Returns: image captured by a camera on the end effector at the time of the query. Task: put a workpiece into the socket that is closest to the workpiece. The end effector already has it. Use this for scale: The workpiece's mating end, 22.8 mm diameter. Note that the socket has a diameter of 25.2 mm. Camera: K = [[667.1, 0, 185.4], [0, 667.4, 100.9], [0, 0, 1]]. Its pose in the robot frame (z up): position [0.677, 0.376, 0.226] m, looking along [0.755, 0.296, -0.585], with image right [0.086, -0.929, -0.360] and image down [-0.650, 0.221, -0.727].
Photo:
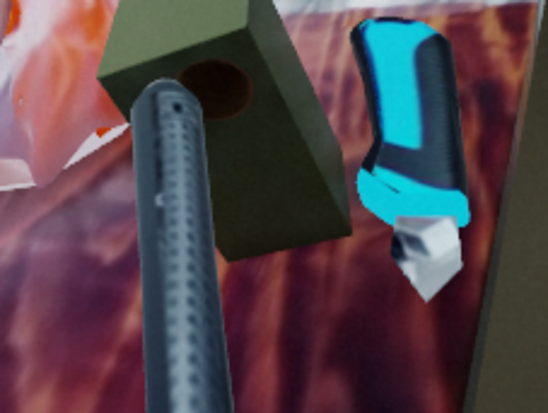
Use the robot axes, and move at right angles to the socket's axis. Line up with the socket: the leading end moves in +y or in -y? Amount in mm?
-y, 15 mm
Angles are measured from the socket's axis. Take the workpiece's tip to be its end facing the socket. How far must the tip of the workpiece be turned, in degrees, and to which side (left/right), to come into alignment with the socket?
7.2 degrees, right
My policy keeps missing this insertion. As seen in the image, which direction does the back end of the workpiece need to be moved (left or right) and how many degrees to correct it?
Left, 7.2 degrees
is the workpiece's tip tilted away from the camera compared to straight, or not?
yes
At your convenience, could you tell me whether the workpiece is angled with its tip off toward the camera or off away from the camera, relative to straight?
Away
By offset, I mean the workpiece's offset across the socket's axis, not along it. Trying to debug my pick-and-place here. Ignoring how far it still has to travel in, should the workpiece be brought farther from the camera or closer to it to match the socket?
Closer
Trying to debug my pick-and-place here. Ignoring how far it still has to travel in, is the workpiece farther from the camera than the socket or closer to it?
Farther
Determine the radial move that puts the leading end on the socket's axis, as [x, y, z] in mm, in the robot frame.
[0.0, -14.9, -5.5]
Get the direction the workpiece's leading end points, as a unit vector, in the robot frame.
[0.99, 0.14, -0.01]
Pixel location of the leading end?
(165, 95)
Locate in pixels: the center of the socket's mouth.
(213, 90)
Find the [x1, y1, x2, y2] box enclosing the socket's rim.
[175, 60, 250, 118]
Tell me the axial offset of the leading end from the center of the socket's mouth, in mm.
3 mm
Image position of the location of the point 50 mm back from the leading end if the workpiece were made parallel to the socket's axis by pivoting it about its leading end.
(145, 210)
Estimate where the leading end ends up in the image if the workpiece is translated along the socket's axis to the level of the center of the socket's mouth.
(166, 88)
